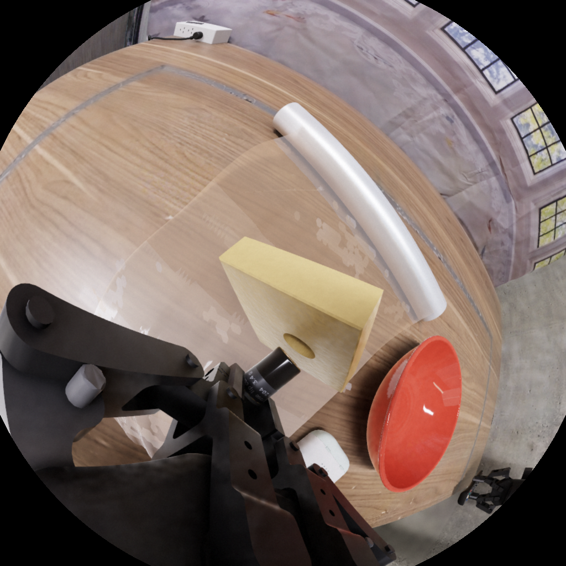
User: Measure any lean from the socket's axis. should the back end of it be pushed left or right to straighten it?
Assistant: right
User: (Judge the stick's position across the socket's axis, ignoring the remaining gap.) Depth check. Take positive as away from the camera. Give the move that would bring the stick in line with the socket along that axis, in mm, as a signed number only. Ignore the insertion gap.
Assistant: -5
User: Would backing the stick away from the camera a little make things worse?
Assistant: Yes
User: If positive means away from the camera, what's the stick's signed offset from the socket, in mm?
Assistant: +5 mm
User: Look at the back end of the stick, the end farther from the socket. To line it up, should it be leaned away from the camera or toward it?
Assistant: Toward it
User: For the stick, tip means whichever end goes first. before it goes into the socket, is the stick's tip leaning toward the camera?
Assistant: yes
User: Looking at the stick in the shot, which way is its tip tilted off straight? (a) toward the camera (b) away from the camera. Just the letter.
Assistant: a
